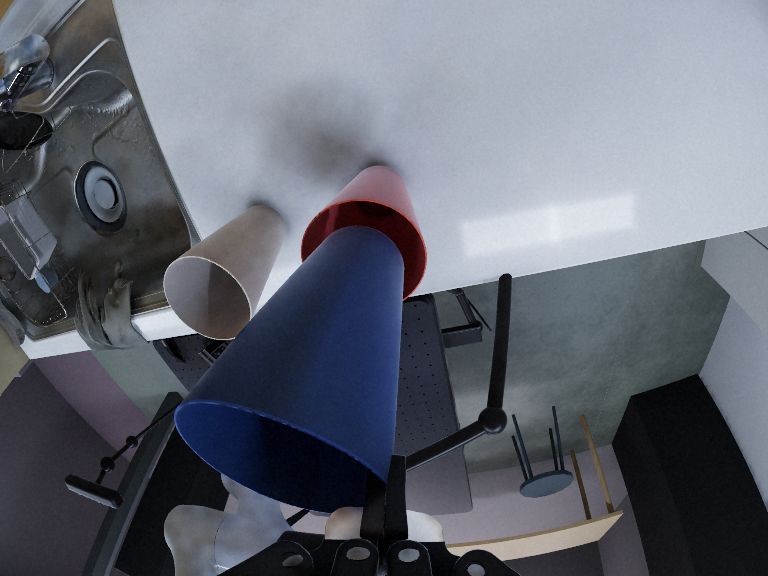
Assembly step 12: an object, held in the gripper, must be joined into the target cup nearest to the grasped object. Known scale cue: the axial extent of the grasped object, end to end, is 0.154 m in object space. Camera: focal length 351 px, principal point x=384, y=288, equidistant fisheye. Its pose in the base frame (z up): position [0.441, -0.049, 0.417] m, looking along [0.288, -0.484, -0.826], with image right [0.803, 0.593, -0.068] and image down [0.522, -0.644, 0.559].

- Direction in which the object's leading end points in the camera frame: [0.17, -0.58, 0.80]

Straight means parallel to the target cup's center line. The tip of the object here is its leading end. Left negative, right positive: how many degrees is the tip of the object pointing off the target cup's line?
5°

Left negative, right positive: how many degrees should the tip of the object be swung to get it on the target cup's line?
-5°

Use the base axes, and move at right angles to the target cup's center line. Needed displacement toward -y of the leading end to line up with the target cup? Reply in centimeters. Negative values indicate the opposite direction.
0.0

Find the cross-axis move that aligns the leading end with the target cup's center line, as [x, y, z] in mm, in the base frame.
[0.4, -0.3, 0.0]
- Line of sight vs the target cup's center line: 30°
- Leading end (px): x=361, y=263
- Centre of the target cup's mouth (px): x=362, y=259
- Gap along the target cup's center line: 0.6 cm

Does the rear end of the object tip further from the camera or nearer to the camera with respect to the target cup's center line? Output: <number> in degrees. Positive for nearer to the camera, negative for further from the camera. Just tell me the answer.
-3

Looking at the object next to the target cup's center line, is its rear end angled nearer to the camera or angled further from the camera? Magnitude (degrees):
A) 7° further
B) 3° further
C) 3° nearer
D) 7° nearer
B
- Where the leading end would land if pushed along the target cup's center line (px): x=362, y=259

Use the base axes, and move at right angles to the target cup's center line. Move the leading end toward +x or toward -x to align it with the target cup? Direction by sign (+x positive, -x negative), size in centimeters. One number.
0.0
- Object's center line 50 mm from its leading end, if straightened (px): x=351, y=306

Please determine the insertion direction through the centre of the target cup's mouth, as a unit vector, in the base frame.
[0.00, 0.00, -1.00]
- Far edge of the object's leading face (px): x=354, y=295
